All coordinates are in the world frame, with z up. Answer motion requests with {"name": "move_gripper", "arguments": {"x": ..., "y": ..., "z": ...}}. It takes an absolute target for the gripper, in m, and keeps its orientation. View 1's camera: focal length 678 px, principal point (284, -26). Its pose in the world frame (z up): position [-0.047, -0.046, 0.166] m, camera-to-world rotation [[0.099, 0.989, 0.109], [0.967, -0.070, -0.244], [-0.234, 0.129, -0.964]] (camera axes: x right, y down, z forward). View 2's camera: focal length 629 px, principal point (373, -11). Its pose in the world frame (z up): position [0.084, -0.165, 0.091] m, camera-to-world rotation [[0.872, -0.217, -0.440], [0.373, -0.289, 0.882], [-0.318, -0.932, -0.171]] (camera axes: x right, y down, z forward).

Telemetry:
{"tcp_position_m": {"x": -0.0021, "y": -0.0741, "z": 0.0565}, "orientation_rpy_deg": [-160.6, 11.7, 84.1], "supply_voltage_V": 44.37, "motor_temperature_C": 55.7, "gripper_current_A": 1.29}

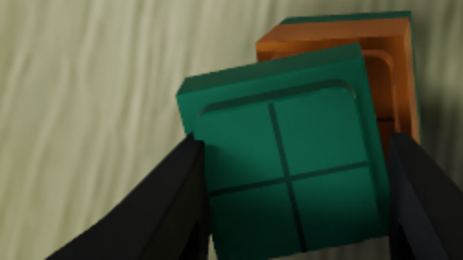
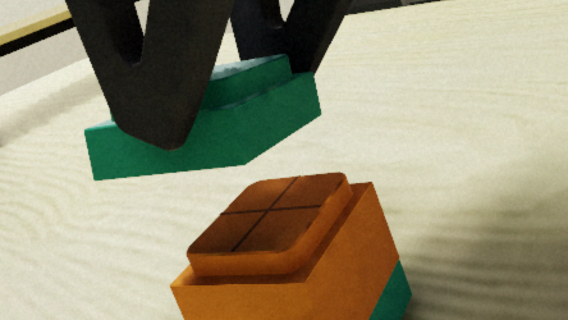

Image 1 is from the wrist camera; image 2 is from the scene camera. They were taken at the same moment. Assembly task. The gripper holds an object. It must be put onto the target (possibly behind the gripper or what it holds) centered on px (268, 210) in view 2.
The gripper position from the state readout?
{"x": -0.0021, "y": -0.0741, "z": 0.0565}
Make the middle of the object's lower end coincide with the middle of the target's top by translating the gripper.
{"name": "move_gripper", "arguments": {"x": 0.0000, "y": -0.0698, "z": 0.0390}}
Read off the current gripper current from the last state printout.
1.29 A
